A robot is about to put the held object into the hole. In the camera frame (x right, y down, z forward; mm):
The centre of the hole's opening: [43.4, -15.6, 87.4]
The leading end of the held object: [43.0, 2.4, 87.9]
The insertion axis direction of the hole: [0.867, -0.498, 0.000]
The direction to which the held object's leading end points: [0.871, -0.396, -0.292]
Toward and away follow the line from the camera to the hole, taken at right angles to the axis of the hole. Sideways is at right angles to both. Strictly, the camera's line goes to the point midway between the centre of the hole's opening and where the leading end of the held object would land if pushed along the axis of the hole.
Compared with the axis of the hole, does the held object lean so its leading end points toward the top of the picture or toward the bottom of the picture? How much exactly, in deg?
down, 8.1°
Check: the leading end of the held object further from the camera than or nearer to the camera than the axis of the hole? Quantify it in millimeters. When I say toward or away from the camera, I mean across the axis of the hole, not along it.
further, 3.2 mm
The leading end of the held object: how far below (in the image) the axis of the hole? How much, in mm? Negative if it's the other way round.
15.0
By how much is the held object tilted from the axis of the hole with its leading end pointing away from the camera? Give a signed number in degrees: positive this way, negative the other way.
-15.9
